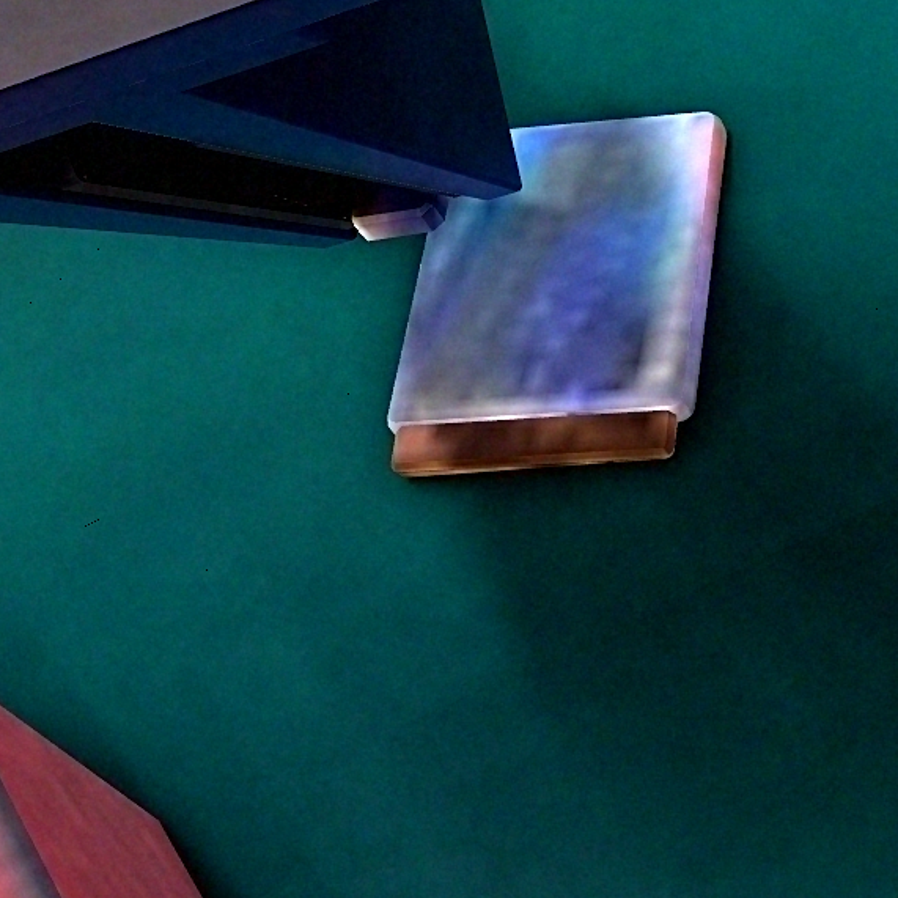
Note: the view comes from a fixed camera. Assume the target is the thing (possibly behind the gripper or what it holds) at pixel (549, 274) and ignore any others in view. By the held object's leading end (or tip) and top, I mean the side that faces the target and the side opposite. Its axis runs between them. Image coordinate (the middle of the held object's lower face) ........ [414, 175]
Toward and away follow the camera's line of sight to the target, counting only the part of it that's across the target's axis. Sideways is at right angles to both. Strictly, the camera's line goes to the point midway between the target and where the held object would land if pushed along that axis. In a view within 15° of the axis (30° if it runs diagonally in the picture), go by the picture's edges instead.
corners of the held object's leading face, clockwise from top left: [387, 124], [469, 110], [442, 230], [358, 242]
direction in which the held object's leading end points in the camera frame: [0.43, 0.47, 0.77]
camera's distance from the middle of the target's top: 19.9 cm
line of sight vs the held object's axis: 49°
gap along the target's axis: 0.0132 m
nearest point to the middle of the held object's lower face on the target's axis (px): [497, 190]
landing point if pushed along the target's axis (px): [469, 259]
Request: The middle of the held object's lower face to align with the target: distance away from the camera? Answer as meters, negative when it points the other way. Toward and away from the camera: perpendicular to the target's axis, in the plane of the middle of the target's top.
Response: -0.0073
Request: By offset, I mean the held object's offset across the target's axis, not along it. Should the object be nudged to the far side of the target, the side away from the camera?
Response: No
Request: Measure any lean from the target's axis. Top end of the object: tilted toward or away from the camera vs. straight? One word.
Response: away
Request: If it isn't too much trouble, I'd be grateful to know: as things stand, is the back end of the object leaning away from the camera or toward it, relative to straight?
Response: Away
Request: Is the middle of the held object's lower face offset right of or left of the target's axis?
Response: left
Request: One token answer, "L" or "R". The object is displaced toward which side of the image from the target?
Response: L
